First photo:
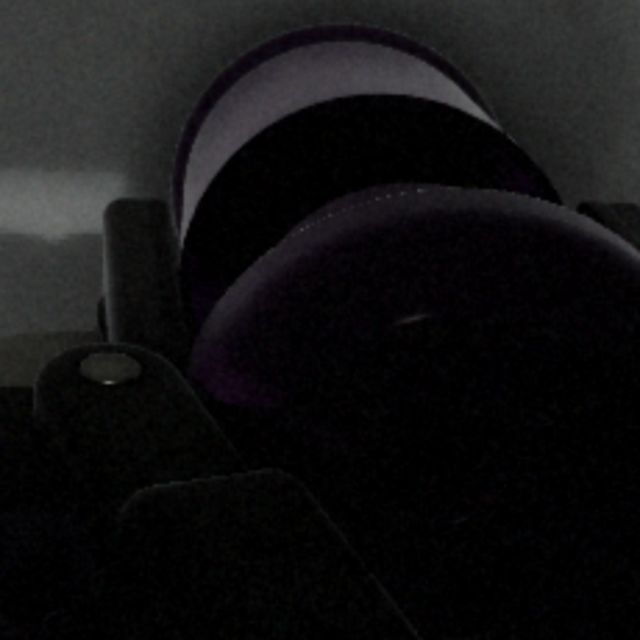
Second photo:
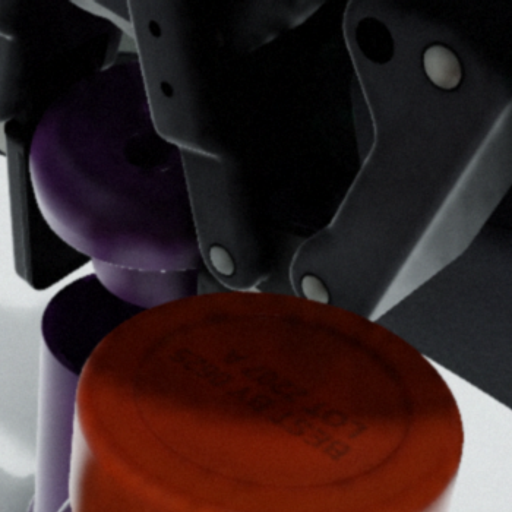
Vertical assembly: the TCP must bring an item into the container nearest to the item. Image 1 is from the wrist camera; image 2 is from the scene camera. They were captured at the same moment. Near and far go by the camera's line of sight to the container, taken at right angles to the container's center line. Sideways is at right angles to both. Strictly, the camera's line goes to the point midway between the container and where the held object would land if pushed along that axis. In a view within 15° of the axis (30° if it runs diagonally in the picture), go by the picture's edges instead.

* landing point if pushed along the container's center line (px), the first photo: [383, 275]
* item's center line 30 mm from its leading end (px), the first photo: [469, 516]
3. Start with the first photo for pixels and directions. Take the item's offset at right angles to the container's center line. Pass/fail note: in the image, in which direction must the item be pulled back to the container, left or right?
Left
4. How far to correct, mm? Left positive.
1.1 mm
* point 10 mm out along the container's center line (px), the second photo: [160, 281]
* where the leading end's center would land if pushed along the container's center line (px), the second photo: [165, 324]
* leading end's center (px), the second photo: [171, 251]
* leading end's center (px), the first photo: [401, 319]
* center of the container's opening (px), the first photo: [378, 292]
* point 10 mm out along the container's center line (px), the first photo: [389, 319]
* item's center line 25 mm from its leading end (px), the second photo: [166, 145]
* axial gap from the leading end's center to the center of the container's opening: 16.1 mm
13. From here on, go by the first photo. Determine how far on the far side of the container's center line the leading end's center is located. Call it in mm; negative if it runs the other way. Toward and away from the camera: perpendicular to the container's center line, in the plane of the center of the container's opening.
-1.5
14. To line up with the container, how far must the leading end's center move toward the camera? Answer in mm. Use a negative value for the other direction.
-1.5
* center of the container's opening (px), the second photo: [156, 326]
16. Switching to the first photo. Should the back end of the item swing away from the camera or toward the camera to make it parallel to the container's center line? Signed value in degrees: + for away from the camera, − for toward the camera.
-14
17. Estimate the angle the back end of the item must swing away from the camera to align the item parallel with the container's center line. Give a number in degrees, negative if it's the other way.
-14
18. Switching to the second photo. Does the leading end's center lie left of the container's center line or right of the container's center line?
right
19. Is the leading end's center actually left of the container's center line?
no
